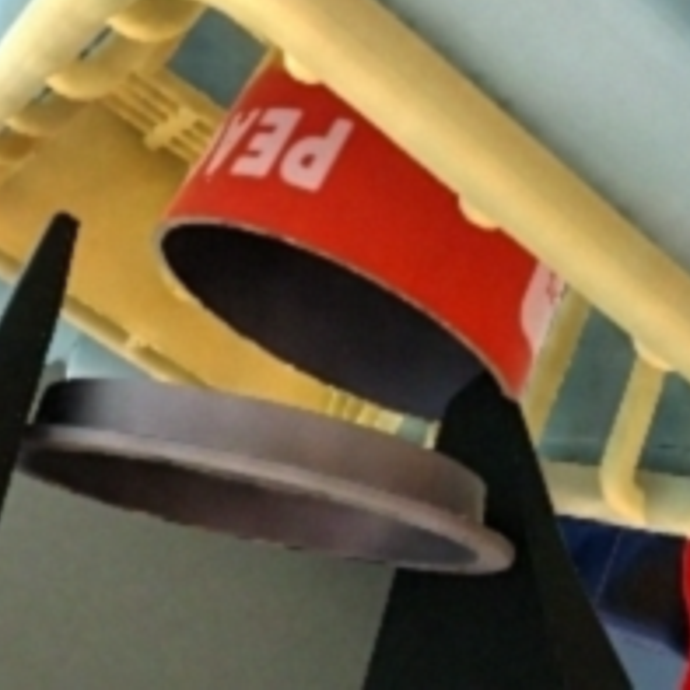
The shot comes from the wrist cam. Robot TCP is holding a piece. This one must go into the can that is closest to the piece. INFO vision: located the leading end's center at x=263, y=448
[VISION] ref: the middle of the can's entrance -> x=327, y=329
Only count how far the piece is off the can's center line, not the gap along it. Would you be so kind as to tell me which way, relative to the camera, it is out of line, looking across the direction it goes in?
Toward the camera
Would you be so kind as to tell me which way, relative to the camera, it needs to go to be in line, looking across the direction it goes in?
Away from the camera
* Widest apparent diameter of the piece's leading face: 452 px
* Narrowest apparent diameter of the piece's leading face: 83 px
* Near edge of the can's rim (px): x=358, y=271
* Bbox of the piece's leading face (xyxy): [44, 375, 486, 504]
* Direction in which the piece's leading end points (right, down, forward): [0.20, -0.88, 0.42]
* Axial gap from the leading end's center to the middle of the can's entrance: 0.0236 m
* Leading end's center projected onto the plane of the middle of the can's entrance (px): x=342, y=295
